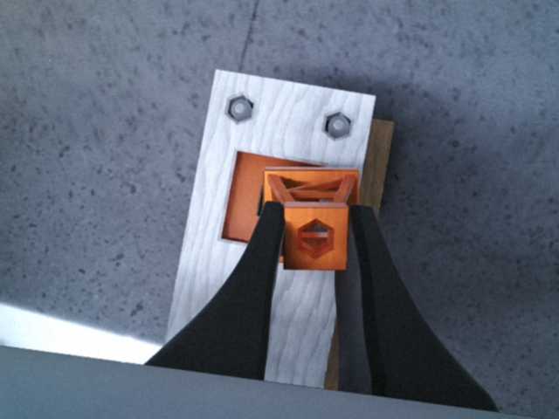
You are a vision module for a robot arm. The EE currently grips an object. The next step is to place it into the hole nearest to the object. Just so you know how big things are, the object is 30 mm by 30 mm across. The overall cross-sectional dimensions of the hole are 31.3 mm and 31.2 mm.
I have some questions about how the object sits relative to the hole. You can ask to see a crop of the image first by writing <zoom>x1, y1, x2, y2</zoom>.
<zoom>200, 80, 470, 350</zoom>
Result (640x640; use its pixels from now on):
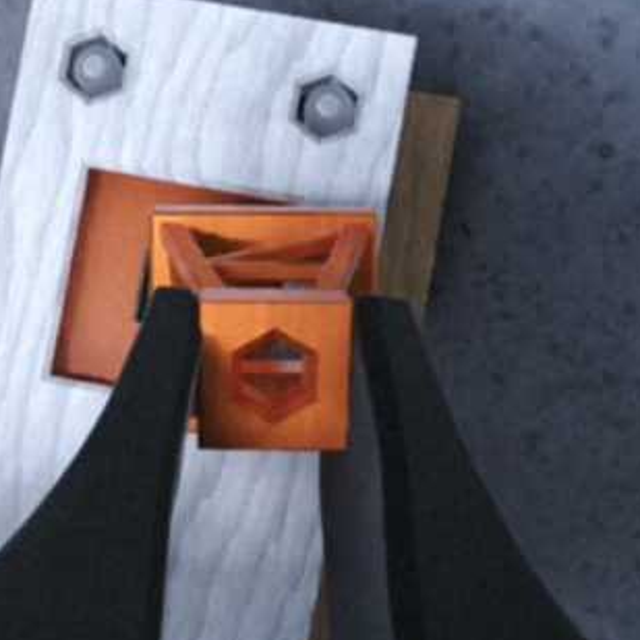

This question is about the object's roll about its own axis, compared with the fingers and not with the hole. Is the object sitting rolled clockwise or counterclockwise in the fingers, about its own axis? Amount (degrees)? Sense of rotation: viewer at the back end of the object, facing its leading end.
6.2 deg counterclockwise

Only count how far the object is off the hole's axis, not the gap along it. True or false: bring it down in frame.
False

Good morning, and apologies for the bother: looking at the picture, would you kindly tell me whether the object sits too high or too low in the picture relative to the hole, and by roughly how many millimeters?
Too low, by 3.9 mm

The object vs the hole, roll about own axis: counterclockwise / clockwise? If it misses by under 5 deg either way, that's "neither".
Counterclockwise

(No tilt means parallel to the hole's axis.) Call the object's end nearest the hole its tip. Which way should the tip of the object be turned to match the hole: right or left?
Right

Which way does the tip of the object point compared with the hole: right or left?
Left

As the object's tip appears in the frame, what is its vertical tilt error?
Tip tilted up

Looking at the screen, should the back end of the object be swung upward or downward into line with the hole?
upward
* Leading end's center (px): (259, 314)
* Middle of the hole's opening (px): (173, 289)
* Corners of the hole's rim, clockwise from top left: (84, 161), (302, 199), (262, 419), (44, 378)
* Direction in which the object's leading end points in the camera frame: [0.01, -0.16, 0.99]
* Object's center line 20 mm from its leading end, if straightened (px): (257, 308)
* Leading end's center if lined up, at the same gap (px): (168, 285)
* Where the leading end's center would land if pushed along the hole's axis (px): (260, 316)
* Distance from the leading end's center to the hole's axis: 13.2 mm
